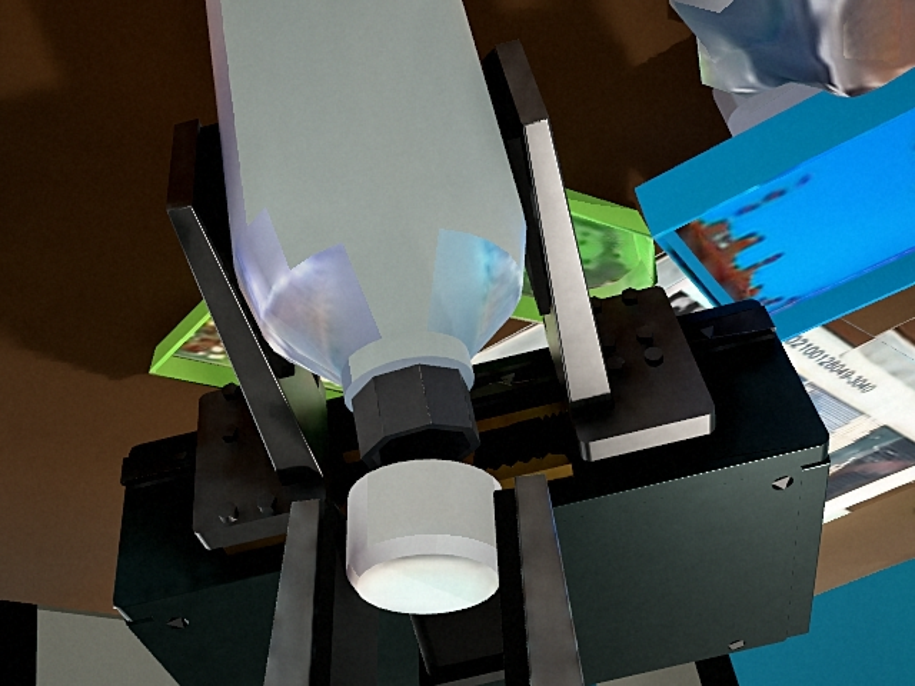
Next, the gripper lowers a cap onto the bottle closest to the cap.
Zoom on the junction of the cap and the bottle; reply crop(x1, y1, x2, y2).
crop(270, 380, 560, 670)
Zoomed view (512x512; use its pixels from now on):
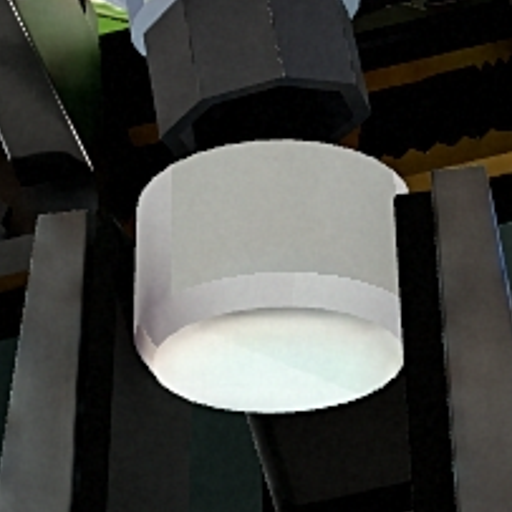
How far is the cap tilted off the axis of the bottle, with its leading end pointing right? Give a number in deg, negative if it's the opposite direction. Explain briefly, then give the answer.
Leading end at (274, 210)
10 mm back along its center line: (277, 326)
If it were straight, that would be at (297, 330)
The difference has a component of 18.3 px left
At about 13.01 px/mm, that's 18.3 / 13.01 = 1.4 mm
Its tail end leans asin(1.4 / 10) = 8° that way, so its leading end points right
Final answer: 8
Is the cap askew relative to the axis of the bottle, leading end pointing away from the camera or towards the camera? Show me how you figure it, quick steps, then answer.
If it were straight, the cap would be seen about 69° from end-on
It's seen about 61° from end-on
Its tail end leans 69 - 61 = 8° towards the camera, so its leading end points away from the camera
Final answer: Away
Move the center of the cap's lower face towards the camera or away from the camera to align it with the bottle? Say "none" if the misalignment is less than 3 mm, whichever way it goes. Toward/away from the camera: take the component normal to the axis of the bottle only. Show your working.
Leading end at (274, 210), bottle at (267, 126)
Gap along the axis ≈ 5.2 mm
Pushed straight on, it lands at (263, 151)
Its miss has a component of 23.9 px away from the camera
Scale that way ≈ 5.02 px/mm
Offset = 23.9 / 5.02 = 4.8 mm
Final answer: Towards
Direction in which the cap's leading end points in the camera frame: [-0.04, -0.79, 0.61]
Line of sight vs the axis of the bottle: 66°
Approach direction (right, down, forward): [-0.19, -0.85, 0.50]
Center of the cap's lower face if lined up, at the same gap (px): (278, 186)
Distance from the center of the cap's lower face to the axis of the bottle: 4.8 mm
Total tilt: 11°
